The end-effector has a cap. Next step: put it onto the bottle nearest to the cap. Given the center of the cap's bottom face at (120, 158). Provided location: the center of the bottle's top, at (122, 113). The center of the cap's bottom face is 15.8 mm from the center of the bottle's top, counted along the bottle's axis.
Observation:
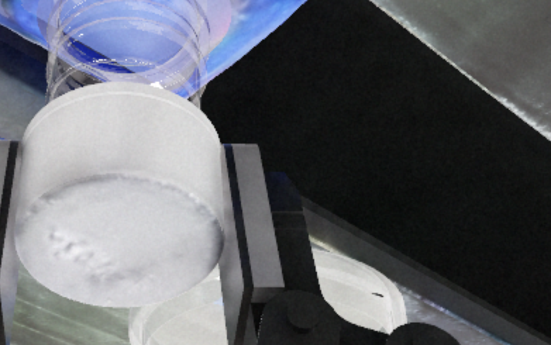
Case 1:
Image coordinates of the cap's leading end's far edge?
(117, 224)
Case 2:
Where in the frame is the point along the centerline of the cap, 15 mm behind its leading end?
(119, 213)
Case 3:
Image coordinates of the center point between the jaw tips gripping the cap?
(120, 193)
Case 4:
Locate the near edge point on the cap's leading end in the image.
(124, 80)
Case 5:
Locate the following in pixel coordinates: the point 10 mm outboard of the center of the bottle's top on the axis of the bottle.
(120, 148)
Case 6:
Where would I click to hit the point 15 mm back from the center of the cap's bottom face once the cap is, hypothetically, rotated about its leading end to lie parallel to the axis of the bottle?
(117, 218)
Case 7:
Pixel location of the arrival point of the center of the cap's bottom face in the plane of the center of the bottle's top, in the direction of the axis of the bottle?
(123, 101)
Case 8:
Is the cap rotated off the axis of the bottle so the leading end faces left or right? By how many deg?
1 degree left
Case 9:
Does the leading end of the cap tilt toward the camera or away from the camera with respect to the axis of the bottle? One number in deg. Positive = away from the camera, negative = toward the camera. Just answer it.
+6
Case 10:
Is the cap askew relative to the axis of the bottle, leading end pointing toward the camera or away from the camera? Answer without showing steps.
Away
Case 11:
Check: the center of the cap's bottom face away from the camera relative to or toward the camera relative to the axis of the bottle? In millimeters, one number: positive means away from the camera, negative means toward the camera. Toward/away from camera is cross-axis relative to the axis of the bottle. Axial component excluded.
-3.8
